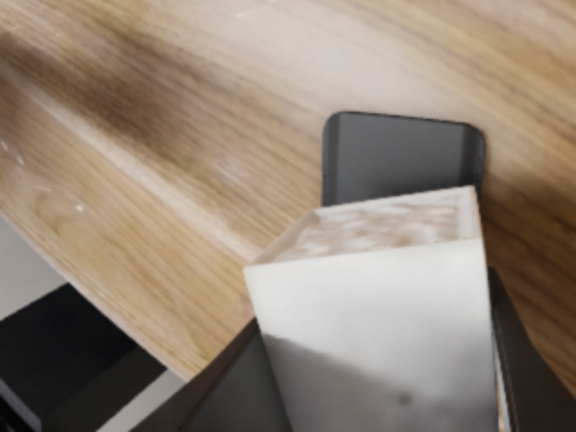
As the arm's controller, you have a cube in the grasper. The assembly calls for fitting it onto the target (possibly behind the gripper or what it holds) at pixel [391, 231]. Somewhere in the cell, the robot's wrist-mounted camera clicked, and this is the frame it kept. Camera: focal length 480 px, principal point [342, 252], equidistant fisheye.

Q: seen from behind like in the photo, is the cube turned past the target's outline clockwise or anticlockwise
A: anticlockwise
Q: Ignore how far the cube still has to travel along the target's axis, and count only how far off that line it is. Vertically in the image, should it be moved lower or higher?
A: Higher
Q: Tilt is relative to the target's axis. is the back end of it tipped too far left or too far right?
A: right
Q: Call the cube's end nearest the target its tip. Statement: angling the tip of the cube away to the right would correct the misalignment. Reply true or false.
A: true
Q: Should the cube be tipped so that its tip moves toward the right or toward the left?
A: Its tip should move toward the right.
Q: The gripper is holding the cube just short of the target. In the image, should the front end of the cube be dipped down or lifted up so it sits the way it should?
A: up
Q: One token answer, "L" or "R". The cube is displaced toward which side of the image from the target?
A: R
